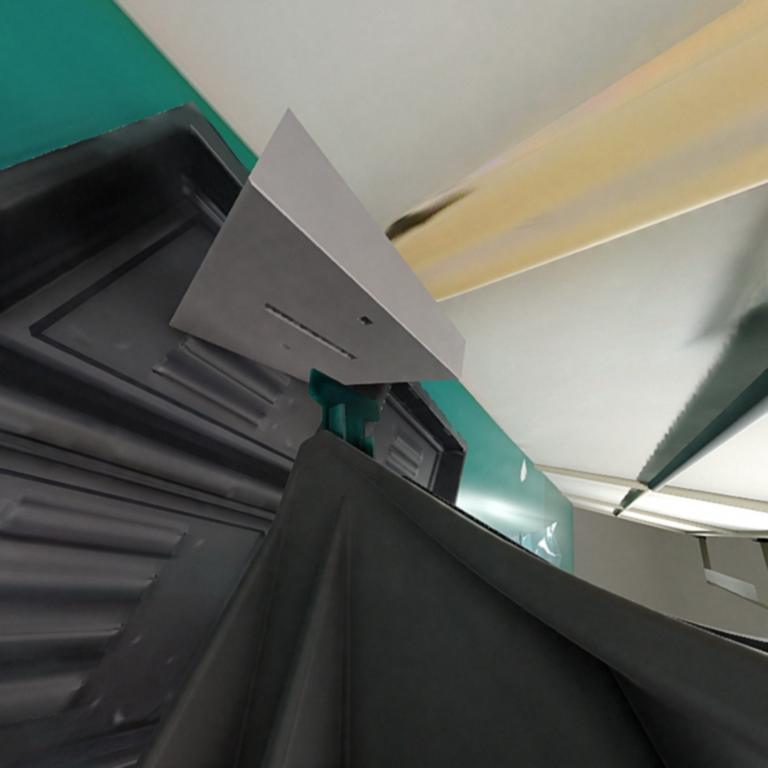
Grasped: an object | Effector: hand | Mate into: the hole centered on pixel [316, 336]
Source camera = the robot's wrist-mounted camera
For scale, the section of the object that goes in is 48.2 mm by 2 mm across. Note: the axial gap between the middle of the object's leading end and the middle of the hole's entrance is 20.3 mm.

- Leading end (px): (348, 387)
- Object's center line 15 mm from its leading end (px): (349, 414)
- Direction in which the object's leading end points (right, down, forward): [-0.10, -0.86, 0.49]
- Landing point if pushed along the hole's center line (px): (358, 352)
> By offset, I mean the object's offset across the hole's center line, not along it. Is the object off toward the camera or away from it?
away
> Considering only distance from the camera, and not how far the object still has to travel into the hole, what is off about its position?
It is too far from the camera
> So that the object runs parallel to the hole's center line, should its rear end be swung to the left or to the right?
Left
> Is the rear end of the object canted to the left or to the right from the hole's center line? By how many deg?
12.7 deg right
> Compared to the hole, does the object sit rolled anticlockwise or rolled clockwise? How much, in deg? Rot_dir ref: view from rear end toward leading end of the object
4.3 deg clockwise
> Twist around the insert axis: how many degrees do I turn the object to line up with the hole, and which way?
4.3°, counterclockwise
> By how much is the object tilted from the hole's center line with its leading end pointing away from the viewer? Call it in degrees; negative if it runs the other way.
18.4
